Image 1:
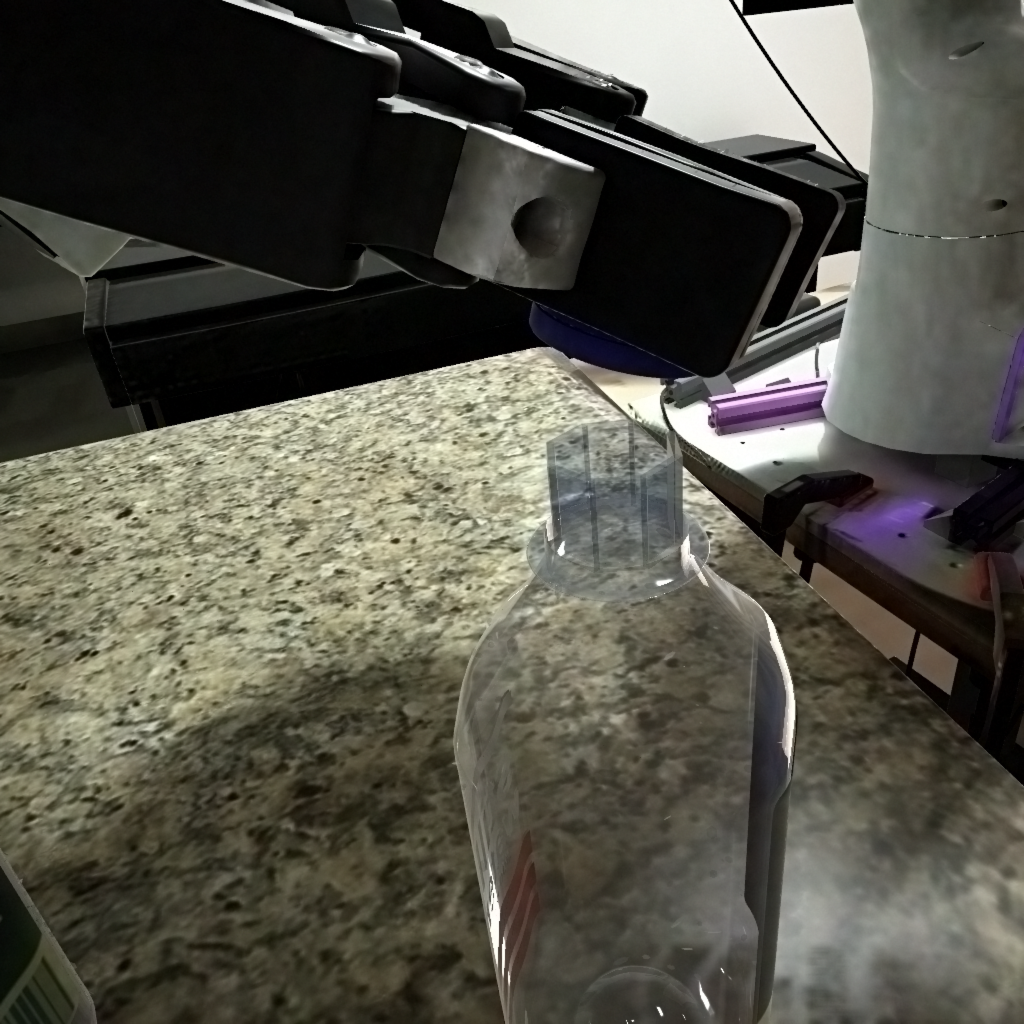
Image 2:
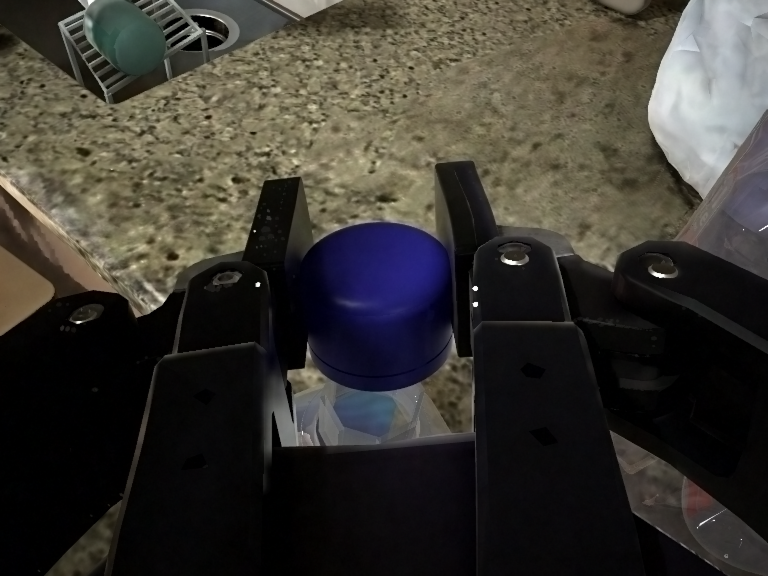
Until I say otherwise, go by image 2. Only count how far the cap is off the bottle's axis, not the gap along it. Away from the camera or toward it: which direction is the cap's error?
Away from the camera.
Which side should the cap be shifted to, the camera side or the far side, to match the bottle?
The camera side, 2.1 mm.
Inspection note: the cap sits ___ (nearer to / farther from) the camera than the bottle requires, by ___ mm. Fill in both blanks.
Farther from, 2.1 mm
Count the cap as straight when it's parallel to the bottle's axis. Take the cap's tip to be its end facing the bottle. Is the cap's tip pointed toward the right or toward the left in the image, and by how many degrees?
Toward the right, 11°
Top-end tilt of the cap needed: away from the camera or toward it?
The top end needs tilting 13° toward the camera.
